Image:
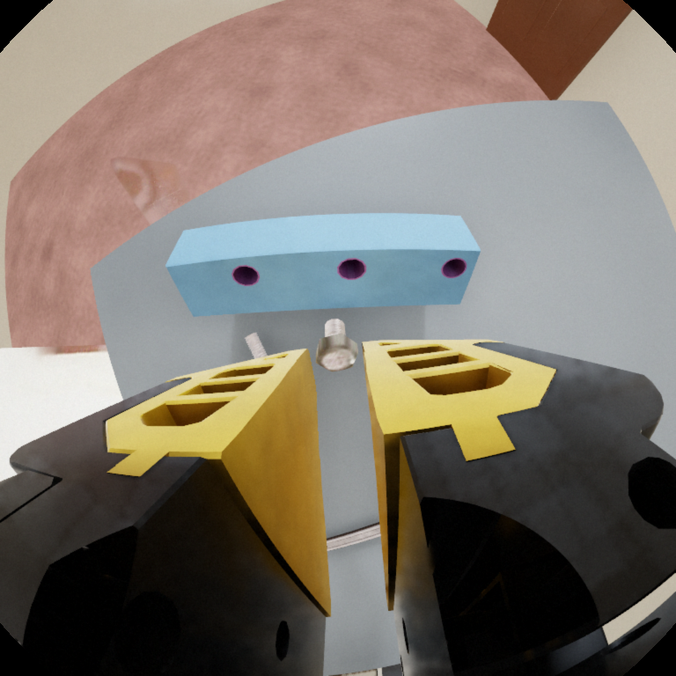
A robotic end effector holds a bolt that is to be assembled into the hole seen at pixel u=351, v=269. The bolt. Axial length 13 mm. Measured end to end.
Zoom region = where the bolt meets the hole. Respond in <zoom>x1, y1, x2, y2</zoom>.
<zoom>250, 210, 430, 390</zoom>
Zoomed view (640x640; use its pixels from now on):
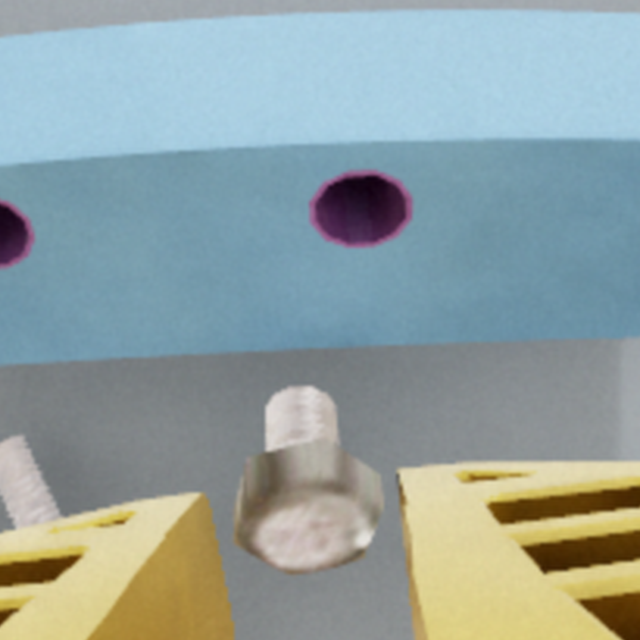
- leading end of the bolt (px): (300, 414)
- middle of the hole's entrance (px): (361, 210)
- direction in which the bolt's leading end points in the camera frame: [-0.05, -0.69, 0.72]
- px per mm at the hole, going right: 13.7
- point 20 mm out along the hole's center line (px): (383, 431)

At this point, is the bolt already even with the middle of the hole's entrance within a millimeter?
no
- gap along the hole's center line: 4.6 mm
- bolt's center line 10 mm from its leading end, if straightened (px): (304, 517)
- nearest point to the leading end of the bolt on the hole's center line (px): (365, 254)
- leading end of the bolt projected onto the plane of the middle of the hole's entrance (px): (298, 371)

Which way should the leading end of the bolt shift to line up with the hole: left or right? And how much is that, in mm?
right, 5.7 mm

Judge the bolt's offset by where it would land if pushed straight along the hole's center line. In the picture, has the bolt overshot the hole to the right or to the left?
It has overshot to the left.

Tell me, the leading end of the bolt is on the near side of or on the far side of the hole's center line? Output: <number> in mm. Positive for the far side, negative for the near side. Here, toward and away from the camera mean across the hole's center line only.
17.7

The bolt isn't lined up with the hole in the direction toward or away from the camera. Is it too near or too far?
Too far

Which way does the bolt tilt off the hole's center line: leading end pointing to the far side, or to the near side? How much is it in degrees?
far side, 10.4 degrees

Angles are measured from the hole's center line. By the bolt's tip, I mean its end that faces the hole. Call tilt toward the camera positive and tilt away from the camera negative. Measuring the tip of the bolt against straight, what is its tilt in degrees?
-10.4°
